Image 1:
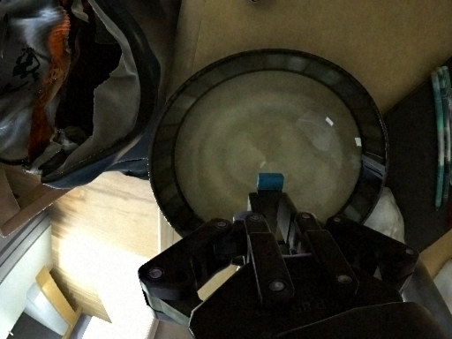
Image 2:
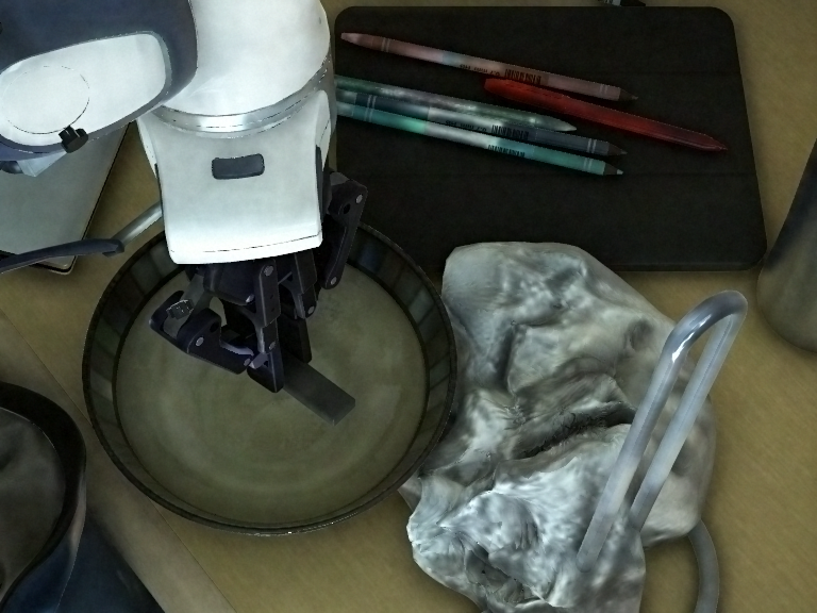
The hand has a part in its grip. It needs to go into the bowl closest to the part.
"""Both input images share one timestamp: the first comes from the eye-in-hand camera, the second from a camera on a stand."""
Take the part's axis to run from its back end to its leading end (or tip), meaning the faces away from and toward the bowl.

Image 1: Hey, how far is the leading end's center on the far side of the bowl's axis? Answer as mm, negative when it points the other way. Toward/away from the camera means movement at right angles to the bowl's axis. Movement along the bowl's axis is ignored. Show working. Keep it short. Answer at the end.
Image 1: leading end at x=265, y=214, bowl at x=272, y=186
Image 2: leading end at x=294, y=379, bowl at x=270, y=358
Let g be the gap along the axis, d the offset away from image 1's camera, and s the offset to the right in image 1
s ≈ -7.5 mm
In image 1 it looks 20.6 mm out along the axis: 0.53 g + 0.85 d + 0.03 s = 20.6
In image 2 it looks -11.4 mm out along the axis: 0.46 g - 0.5 d + 0.73 s = -11.4
Solving: g = 8.2 mm, d = 19.4 mm
=> 19.4
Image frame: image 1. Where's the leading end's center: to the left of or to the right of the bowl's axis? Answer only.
Left
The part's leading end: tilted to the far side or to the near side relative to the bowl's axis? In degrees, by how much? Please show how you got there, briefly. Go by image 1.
If it were straight, the part would be seen about 39° from end-on
It's seen about 34° from end-on
Its back end leans 39 - 34 = 5° to the near side, so its leading end points to the far side
=> Far side, 5 degrees
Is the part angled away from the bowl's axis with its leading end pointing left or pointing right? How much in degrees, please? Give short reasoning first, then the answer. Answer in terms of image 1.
Leading end at x=265, y=214
10 mm back along its center line: x=267, y=221
If it were straight, that would be at x=266, y=222
The difference has a component of 1.2 px right
At about 1.34 px/mm, that's 1.2 / 1.34 = 0.9 mm
Its back end leans asin(0.9 / 10) = 5° that way, so its leading end points left
=> Left, 5 degrees
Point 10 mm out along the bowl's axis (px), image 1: x=273, y=194
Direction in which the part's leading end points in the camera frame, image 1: [0.03, -0.38, 0.93]
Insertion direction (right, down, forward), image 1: [0.10, -0.46, 0.88]
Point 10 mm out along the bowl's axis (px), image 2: x=270, y=350
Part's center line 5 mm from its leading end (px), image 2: x=294, y=374
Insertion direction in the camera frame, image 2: [-0.04, 0.49, 0.87]
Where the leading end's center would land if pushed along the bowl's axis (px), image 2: x=294, y=386
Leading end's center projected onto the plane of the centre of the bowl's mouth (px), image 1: x=265, y=208
